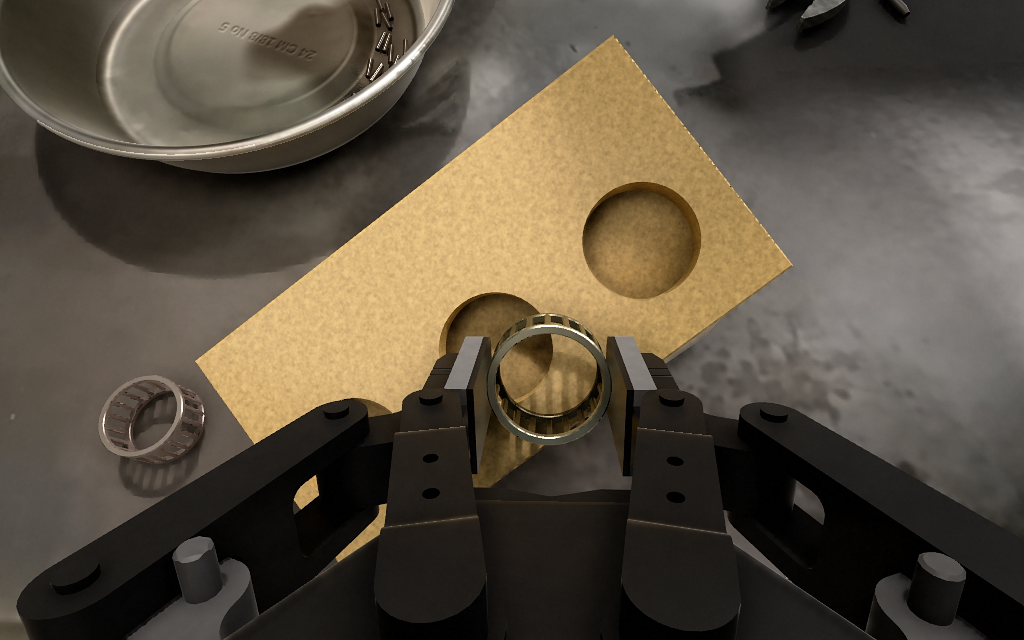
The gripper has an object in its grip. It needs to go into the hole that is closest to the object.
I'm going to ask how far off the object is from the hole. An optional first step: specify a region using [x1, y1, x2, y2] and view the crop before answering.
[290, 150, 680, 540]
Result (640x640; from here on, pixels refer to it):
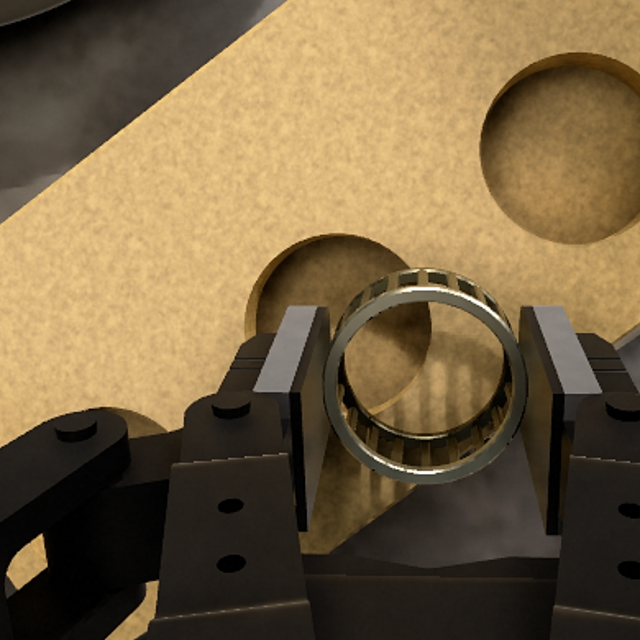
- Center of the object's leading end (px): (423, 357)
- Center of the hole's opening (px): (337, 327)
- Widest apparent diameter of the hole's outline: 189 px
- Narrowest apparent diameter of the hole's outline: 186 px
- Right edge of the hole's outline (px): (431, 327)
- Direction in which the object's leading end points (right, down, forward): [0.06, -0.19, 0.98]

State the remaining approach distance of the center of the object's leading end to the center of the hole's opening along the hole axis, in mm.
Unclear when looking along the axis: about 0 to 7 mm. A look from the side would settle it.
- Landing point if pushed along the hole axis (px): (423, 356)

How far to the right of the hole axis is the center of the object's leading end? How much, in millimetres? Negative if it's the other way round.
16.1

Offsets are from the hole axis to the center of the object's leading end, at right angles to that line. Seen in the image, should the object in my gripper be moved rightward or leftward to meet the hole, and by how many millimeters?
Leftward, 16.1 mm

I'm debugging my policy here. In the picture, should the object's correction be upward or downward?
Upward

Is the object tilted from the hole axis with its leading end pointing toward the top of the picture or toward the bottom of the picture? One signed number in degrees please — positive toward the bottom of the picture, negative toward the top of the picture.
-11

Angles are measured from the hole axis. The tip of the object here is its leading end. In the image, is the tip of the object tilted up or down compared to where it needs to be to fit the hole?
up
